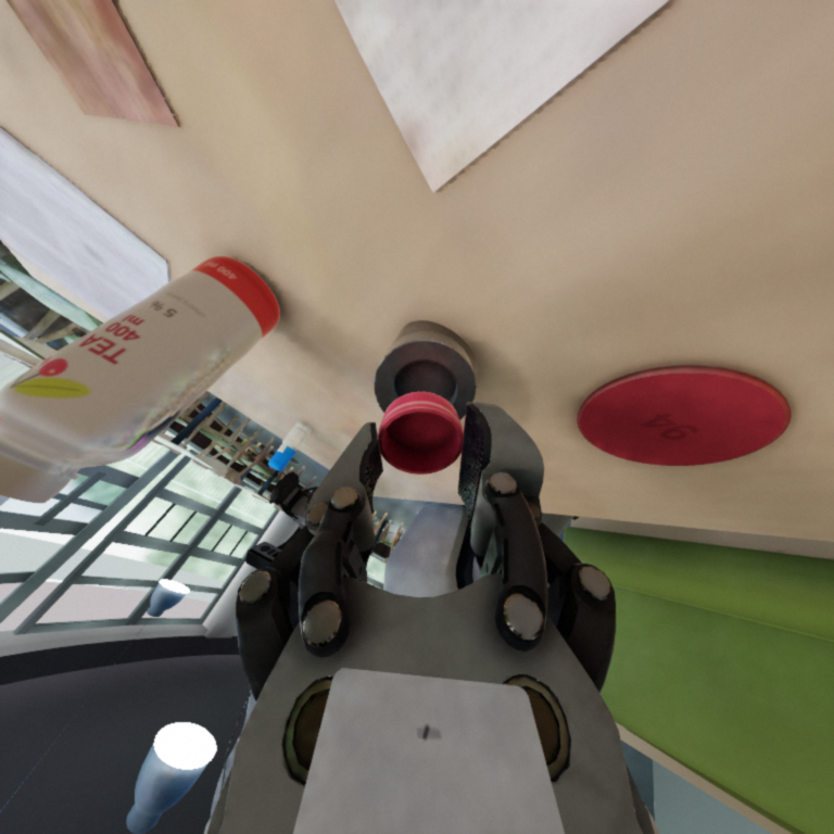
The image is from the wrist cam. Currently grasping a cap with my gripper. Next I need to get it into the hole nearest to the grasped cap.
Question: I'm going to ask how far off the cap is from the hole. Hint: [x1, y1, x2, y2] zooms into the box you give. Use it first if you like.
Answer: [330, 350, 480, 500]
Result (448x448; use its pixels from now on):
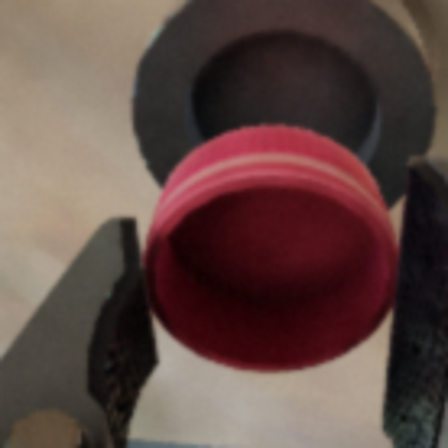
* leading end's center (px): (270, 218)
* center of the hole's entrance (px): (282, 123)
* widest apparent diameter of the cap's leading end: 221 px
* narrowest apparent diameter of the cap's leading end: 179 px
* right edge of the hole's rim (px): (379, 132)
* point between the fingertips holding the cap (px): (269, 224)
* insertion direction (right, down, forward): [0.06, -0.52, 0.85]
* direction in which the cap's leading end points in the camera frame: [0.00, -0.56, 0.83]
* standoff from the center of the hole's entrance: 36.5 mm
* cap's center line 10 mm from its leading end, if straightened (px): (267, 251)
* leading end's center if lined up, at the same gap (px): (273, 214)
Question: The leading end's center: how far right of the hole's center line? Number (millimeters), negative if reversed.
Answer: -0.5
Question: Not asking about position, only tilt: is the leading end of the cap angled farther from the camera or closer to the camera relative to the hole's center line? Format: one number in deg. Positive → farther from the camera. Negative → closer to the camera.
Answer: -2.5
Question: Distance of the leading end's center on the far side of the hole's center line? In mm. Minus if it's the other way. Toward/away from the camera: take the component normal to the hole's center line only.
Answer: 0.9
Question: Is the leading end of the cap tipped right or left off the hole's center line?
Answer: left
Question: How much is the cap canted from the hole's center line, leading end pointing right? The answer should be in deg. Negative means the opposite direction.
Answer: -3.8
